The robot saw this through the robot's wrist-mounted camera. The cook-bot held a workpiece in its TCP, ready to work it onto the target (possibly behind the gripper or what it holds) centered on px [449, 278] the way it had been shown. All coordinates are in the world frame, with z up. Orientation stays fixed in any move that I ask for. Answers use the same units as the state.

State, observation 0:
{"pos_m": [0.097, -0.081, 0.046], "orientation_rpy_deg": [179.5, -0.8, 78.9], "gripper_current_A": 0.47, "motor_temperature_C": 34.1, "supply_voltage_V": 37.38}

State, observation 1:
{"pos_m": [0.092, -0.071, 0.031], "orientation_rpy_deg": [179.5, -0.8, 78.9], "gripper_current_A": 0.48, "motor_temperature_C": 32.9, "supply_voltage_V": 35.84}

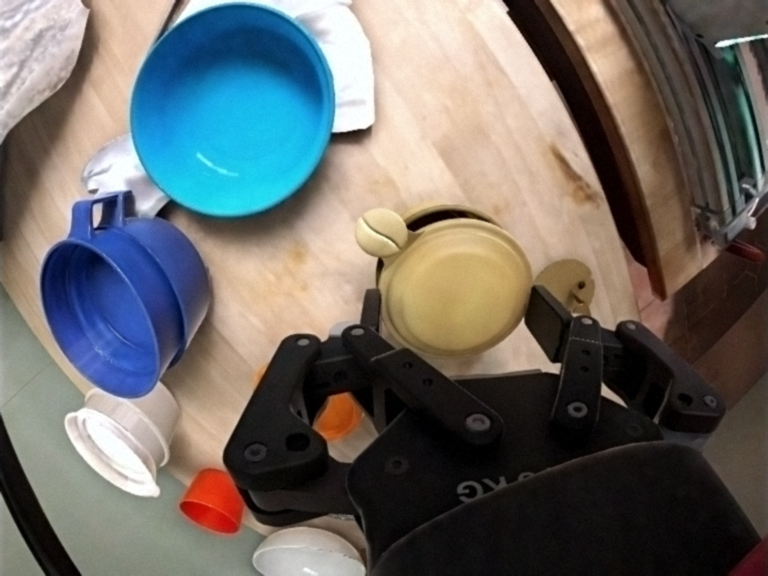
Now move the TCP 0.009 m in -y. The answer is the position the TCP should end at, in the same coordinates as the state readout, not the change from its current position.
[0.092, -0.080, 0.031]
